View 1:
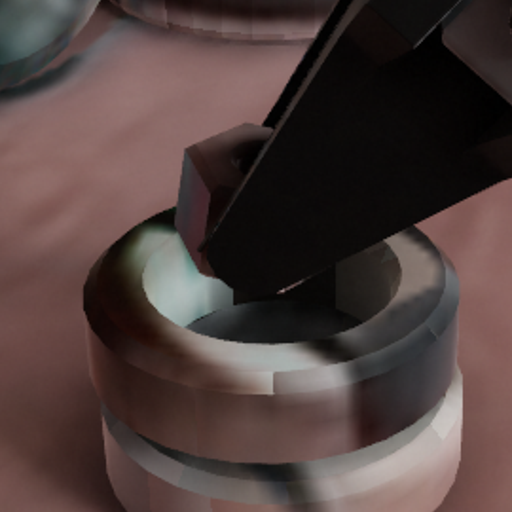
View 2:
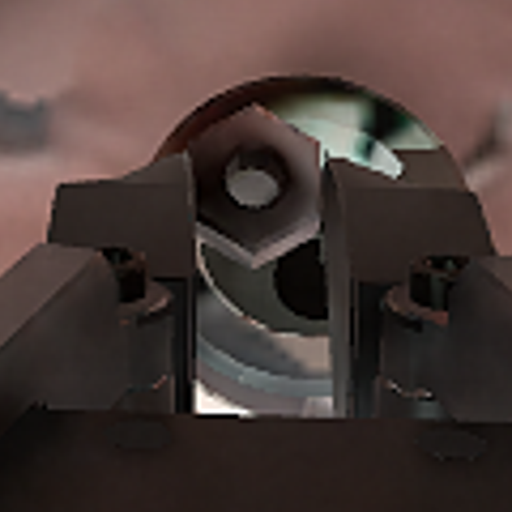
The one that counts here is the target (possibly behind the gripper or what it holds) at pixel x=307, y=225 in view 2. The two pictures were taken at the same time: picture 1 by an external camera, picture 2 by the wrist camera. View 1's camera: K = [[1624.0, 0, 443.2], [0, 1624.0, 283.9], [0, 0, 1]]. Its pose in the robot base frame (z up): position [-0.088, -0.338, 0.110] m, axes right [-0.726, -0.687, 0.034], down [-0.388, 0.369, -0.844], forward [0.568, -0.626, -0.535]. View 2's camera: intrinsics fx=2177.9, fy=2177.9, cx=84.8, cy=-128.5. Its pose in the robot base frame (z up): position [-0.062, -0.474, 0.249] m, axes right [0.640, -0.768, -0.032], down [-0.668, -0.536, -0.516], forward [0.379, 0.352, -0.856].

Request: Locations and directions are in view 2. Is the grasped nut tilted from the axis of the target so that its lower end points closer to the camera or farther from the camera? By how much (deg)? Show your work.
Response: Lower end at (251, 197)
10 mm back along its center line: (254, 176)
If it were straight, that would be at (255, 160)
The difference has a component of 15.6 px closer to the camera
At about 8.93 px/mm, that's 15.6 / 8.93 = 1.7 mm
Its top leans asin(1.7 / 10) = 10° that way, so its lower end points farther from the camera
Answer: 10° farther
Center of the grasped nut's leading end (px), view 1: (254, 250)
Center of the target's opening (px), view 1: (273, 272)
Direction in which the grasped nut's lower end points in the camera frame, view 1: [-0.21, 0.81, 0.54]
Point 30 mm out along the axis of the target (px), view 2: (324, 109)
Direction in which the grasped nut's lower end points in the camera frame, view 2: [0.04, 0.36, 0.93]
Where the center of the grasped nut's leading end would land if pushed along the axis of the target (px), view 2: (249, 220)
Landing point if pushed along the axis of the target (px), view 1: (256, 306)
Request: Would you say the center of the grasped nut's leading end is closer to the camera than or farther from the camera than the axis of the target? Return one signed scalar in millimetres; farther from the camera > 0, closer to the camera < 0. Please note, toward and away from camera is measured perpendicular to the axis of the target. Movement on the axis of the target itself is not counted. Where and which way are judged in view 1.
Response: -6.1
